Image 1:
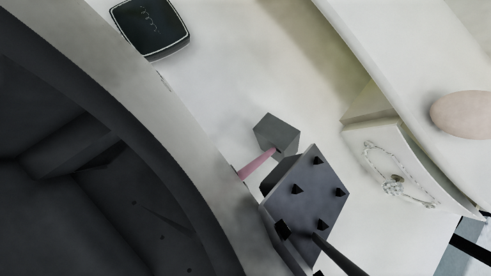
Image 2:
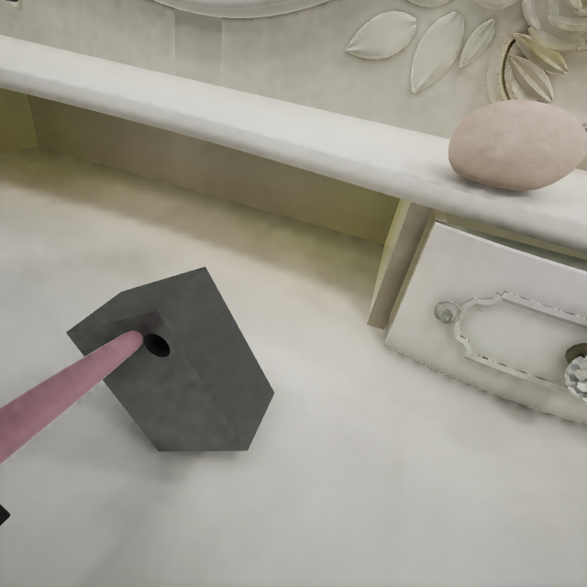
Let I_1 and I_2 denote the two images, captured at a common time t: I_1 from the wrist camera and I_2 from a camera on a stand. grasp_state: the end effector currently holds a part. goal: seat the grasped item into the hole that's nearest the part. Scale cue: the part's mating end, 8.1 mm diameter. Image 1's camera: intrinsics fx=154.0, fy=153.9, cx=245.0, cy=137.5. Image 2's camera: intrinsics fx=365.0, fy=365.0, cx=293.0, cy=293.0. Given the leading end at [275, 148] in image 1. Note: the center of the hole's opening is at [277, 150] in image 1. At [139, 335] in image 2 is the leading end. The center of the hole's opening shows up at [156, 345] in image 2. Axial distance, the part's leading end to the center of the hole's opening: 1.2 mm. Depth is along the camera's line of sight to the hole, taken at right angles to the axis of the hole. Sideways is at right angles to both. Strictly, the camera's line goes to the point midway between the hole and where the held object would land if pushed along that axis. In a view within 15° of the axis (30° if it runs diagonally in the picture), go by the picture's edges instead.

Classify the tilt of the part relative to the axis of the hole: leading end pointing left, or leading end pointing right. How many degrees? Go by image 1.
11 degrees right
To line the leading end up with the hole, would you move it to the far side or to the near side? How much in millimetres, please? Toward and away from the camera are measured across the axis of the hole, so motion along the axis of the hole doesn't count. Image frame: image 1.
4 mm to the far side
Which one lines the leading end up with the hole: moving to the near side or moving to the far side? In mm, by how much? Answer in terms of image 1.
4 mm to the far side
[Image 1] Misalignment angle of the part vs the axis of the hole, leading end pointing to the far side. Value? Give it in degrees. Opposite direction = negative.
1
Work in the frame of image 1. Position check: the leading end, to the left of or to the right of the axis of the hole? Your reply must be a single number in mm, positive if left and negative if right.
4
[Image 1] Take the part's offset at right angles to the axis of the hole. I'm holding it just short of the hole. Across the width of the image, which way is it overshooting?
To the left.
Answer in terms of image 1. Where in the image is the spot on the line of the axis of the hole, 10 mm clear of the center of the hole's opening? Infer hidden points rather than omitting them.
[271, 157]
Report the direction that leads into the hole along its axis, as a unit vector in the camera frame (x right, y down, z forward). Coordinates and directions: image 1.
[0.66, -0.73, 0.19]
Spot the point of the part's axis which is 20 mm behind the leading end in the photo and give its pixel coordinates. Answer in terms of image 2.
[75, 380]
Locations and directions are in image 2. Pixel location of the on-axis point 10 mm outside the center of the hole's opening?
[134, 368]
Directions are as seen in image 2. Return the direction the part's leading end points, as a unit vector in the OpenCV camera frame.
[0.47, -0.47, 0.75]
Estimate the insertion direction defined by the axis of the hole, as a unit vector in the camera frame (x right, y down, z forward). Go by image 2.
[0.30, -0.50, 0.81]
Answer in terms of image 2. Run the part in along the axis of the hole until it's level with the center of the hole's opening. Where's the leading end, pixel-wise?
[142, 332]
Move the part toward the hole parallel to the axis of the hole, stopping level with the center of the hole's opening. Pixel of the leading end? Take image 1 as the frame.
[275, 147]
